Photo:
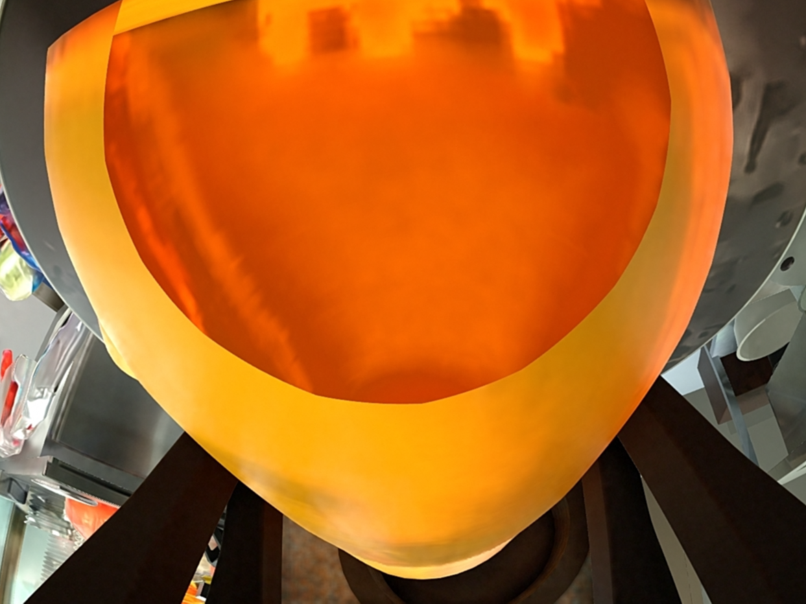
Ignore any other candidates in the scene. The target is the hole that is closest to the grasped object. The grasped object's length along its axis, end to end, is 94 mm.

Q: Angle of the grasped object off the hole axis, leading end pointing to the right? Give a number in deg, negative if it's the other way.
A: -1

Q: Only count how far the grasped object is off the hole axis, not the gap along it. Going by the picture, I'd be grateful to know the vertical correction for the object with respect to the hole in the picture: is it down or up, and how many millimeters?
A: Down, 8.1 mm

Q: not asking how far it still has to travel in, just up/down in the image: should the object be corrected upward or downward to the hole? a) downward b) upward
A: a

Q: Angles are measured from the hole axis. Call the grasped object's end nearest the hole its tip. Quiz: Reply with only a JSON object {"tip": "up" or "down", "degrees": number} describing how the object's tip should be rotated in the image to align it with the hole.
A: {"tip": "up", "degrees": 8}

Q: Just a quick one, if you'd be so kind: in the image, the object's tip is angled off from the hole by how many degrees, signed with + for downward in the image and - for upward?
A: +8°

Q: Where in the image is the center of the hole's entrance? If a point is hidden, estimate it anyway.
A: (466, 527)

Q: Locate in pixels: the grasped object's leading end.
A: (433, 489)

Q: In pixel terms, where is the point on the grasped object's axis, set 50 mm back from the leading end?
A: (419, 347)

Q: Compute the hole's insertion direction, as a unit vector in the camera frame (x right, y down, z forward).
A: [0.12, 0.64, 0.76]

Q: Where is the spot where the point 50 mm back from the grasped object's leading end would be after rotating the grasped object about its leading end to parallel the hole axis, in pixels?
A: (410, 393)
